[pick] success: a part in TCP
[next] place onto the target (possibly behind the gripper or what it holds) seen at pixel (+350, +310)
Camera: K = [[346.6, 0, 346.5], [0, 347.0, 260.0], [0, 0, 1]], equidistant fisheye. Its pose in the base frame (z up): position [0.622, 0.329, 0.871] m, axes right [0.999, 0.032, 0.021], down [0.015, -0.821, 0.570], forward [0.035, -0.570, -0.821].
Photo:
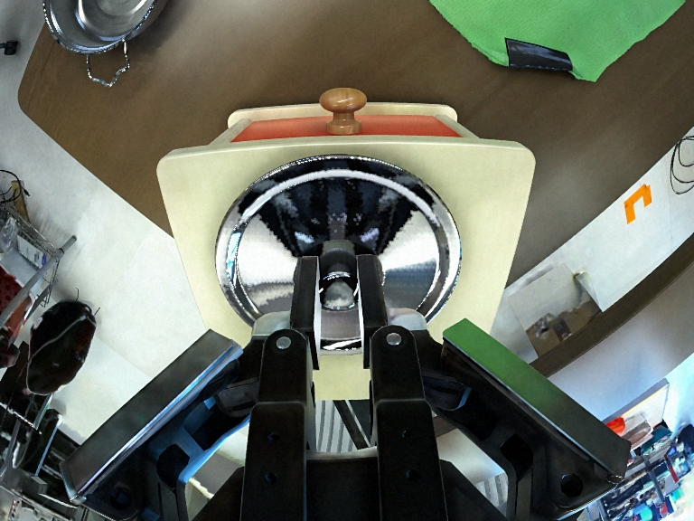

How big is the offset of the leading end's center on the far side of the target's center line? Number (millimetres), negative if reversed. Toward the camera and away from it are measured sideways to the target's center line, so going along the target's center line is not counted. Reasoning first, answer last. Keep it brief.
Leading end at (331, 267), target at (350, 310)
Gap along the axis ≈ 4.4 mm
Pushed straight on, it lands at (331, 261)
Its miss has a component of 49.8 px to the near side
Scale that way ≈ 1.81 px/mm
Offset = 49.8 / 1.81 = 27.5 mm
Answer: -27.5
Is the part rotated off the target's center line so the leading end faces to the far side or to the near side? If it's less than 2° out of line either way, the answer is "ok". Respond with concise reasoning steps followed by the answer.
If it were straight, the part would be seen about 36° from end-on
It's seen about 37° from end-on
Its tail end leans 37 - 36 = 1° to the far side, so its leading end points to the near side
Answer: ok
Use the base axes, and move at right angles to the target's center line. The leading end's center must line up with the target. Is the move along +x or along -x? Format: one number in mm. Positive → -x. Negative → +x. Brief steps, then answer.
Move right ≈ 7.7 mm, along [1.00, 0.03, 0.00]
Move to the far side ≈ 27.6 mm, along [0.03, -1.00, 0.00]
x: 7.7 × 1.0 + 27.6 × 0.03 = 8.5 mm
Answer: -8.5
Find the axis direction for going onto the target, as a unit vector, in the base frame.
[0.00, 0.00, -1.00]
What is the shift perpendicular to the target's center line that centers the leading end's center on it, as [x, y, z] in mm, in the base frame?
[8.6, -27.3, 0.0]
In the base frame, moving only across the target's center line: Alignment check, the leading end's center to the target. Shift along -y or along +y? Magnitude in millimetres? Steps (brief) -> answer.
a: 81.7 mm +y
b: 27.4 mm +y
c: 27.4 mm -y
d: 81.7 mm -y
Move right ≈ 7.7 mm, along [1.00, 0.03, 0.00]
Move to the far side ≈ 27.6 mm, along [0.03, -1.00, 0.00]
y: 7.7 × 0.03 + 27.6 × -1.0 = -27.4 mm
Answer: c
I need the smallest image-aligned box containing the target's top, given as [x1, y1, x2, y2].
[150, 151, 540, 399]
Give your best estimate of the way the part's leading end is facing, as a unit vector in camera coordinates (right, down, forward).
[-0.04, -0.59, 0.81]
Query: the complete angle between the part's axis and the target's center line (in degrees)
2°
